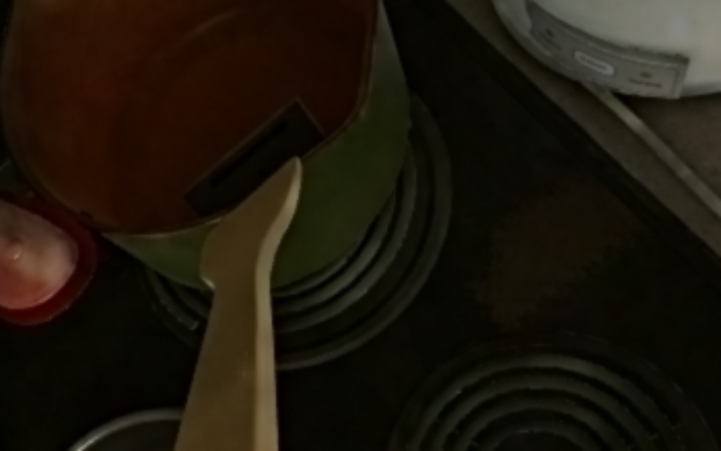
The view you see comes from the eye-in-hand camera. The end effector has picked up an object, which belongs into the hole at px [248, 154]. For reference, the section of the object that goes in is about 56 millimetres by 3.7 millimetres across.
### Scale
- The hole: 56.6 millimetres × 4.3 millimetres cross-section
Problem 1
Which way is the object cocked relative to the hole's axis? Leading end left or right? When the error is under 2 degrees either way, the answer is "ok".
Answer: ok

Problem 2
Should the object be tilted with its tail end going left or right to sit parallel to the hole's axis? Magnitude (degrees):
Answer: Left, 1 degree

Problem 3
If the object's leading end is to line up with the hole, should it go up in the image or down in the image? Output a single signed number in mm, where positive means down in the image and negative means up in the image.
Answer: -3.7

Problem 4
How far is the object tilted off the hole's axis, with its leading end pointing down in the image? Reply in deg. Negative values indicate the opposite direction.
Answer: -1

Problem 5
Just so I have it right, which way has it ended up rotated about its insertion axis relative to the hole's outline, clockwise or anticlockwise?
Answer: Anticlockwise

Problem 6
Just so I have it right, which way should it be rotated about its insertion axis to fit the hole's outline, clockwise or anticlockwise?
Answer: Clockwise
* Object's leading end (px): (253, 195)
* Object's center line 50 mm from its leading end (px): (248, 225)
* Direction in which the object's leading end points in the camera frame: [0.05, -0.44, 0.90]
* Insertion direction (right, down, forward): [0.07, -0.42, 0.91]
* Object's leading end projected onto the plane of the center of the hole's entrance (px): (261, 161)
